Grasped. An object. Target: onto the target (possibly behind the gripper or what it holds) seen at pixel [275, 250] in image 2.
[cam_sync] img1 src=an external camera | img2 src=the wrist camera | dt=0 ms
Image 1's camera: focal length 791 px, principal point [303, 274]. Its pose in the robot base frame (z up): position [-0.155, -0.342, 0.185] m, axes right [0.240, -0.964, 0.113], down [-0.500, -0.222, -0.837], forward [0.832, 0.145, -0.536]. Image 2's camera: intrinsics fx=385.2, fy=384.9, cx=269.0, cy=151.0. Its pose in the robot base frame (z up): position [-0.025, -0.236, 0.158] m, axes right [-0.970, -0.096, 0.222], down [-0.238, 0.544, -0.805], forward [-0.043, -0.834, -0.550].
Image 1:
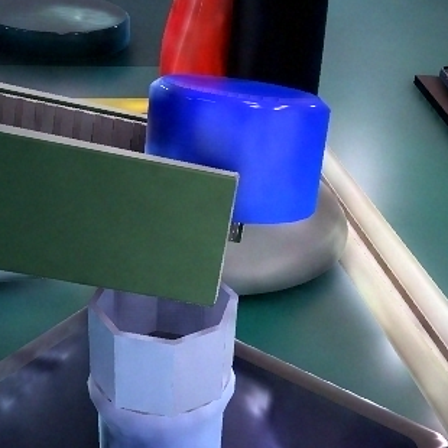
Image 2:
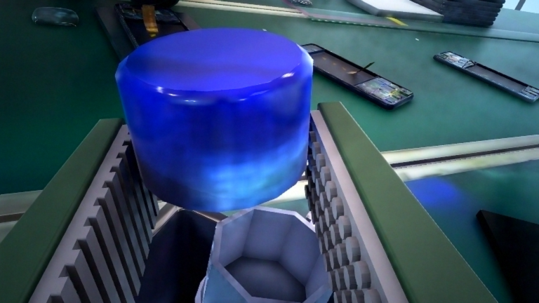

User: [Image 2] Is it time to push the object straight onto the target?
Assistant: No. Tilt the object's upper end 13 degrees right, pivoting on its leading end. Move the object 15.7 mm right and 6.5 mm closer to the camera. Then push it straight on.
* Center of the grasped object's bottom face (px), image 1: [229, 198]
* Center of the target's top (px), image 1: [164, 299]
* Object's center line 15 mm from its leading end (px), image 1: [238, 122]
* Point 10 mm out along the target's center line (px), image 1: [165, 255]
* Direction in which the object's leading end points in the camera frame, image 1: [-0.14, 0.93, 0.33]
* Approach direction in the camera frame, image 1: [-0.11, 0.84, 0.54]
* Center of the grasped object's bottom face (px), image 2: [224, 154]
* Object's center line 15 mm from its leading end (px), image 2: [219, 88]
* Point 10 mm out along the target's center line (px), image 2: [287, 218]
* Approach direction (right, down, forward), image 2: [-0.22, 0.80, 0.55]
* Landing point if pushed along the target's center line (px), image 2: [213, 212]
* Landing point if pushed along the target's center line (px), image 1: [224, 268]
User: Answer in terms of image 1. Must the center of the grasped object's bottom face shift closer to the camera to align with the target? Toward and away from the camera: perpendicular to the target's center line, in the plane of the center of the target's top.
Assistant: Yes
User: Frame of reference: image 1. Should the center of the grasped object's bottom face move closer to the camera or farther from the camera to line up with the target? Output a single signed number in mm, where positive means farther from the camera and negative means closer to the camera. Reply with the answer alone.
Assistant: -12.3
